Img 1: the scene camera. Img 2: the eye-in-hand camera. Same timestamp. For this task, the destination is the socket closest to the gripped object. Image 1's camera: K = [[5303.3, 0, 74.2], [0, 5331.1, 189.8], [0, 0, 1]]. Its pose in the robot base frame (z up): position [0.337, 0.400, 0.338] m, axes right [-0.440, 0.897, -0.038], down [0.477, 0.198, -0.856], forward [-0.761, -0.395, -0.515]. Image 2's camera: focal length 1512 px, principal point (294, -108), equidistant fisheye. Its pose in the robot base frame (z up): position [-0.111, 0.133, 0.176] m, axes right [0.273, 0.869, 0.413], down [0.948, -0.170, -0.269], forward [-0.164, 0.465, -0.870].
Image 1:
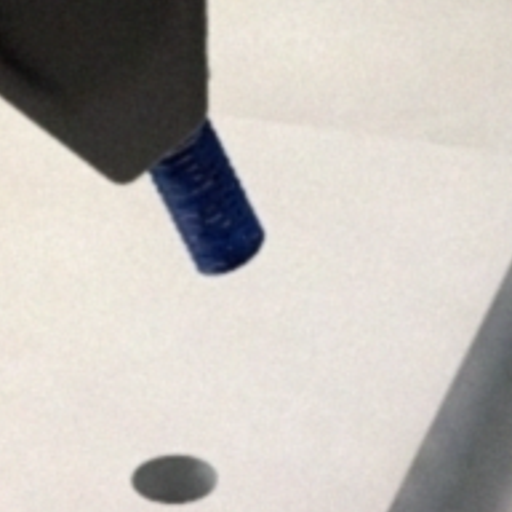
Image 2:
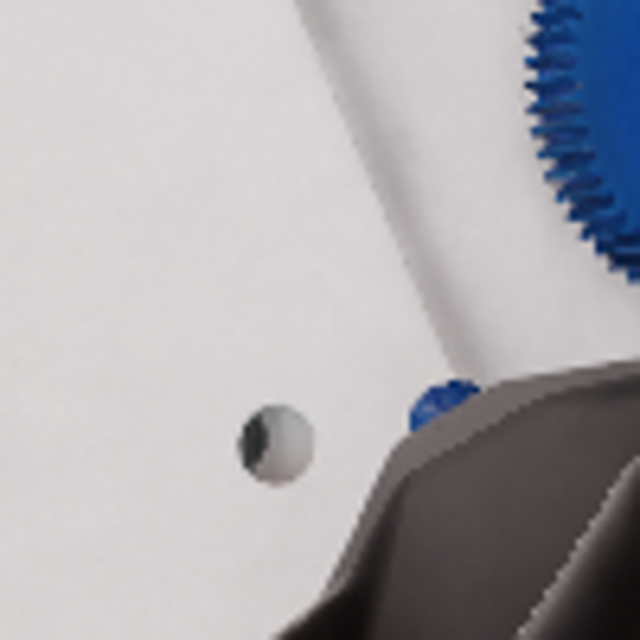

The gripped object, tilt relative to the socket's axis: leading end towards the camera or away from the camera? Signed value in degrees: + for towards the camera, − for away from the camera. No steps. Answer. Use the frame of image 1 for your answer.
0
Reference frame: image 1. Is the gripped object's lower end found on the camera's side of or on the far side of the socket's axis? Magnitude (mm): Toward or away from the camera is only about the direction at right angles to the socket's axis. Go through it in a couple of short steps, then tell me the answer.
Image 1: leading end at (231, 252), socket at (175, 478)
Image 2: leading end at (450, 418), socket at (278, 445)
Let g be the gap along the axis, d the offset away from image 1's camera, and s the offset to the right in image 1
s ≈ 6.6 mm
In image 1 it looks 23.0 mm out along the axis: 0.83 g + 0.56 d = 23.0
In image 2 it looks 15.6 mm out along the axis: 0.41 g - 0.73 d + 0.55 s = 15.6
Solving: g = 28.1 mm, d = -0.6 mm
=> Camera's side, 0.6 mm
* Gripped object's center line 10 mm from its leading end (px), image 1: (193, 175)
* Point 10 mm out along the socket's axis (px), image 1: (172, 399)
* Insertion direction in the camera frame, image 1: [0.04, 0.86, 0.52]
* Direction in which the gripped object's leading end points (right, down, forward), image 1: [0.40, 0.78, 0.48]
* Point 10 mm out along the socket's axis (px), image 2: (317, 451)
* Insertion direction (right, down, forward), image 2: [-0.41, 0.27, 0.87]
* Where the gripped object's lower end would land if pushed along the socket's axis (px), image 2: (321, 408)
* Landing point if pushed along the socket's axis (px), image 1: (237, 480)
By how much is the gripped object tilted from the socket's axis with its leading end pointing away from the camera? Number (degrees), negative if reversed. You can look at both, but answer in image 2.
+14
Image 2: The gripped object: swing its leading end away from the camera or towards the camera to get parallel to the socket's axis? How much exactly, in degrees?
Towards, 14°
